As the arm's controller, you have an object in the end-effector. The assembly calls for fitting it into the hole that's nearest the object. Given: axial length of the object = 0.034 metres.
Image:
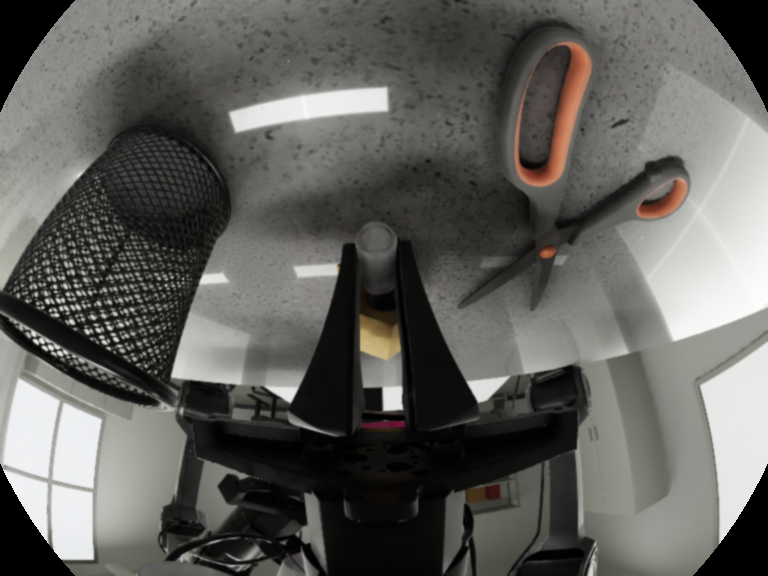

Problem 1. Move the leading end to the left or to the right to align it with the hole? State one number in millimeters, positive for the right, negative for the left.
4.3
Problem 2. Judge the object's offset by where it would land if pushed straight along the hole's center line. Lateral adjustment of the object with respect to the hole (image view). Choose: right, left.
Right
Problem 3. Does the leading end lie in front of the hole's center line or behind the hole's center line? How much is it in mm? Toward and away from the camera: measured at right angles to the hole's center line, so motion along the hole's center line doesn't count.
2.1 mm behind
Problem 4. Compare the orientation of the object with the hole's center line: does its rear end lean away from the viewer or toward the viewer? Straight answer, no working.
toward
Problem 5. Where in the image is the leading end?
(379, 281)
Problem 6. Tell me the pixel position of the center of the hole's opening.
(386, 295)
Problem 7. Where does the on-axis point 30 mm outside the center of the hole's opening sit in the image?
(391, 253)
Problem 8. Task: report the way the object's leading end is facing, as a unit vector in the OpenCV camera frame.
[0.02, 0.47, 0.88]
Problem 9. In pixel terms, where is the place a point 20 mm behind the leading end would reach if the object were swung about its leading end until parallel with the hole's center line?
(381, 252)
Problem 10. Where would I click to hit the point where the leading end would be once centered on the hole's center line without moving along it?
(387, 285)
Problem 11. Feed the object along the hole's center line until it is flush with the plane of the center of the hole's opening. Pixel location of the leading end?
(378, 290)
